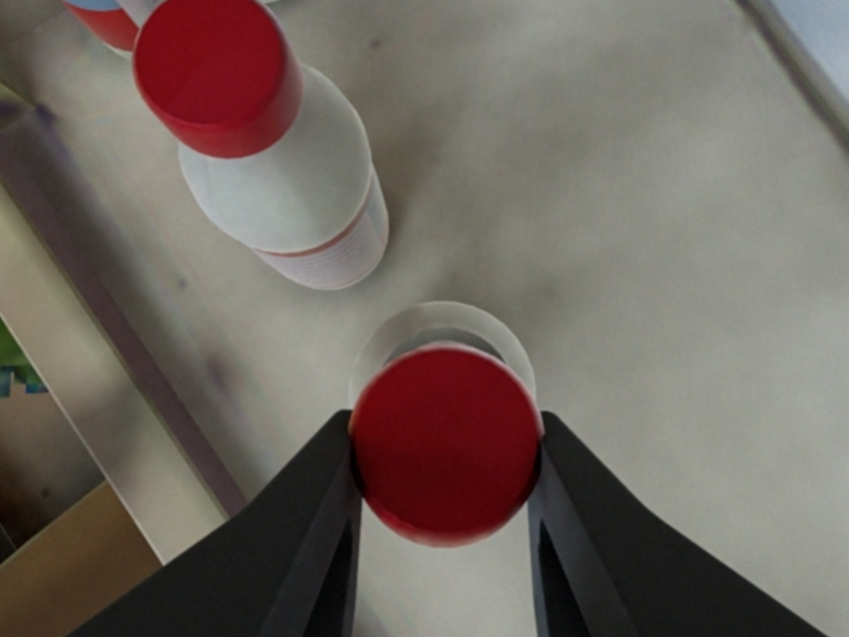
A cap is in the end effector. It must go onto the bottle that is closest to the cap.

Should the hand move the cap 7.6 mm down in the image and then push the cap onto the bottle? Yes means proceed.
No. That move goes the wrong way. Tilt the cap's rear end 12 degrees down in the image, pivoting on its leading end. Shift the cap 7.6 mm up in the image. Then slide it straight on.
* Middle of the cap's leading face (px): (445, 453)
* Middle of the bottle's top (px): (445, 397)
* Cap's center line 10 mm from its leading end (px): (446, 443)
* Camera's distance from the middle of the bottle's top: 12.6 cm
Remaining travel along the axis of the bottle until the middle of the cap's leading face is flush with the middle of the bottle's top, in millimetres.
Unclear from nearly end-on: about 5 to 19 mm. A look from the side would settle it.
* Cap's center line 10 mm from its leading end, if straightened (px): (446, 459)
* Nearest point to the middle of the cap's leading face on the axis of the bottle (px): (446, 398)
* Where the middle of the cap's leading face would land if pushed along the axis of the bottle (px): (444, 448)
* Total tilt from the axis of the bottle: 12 degrees
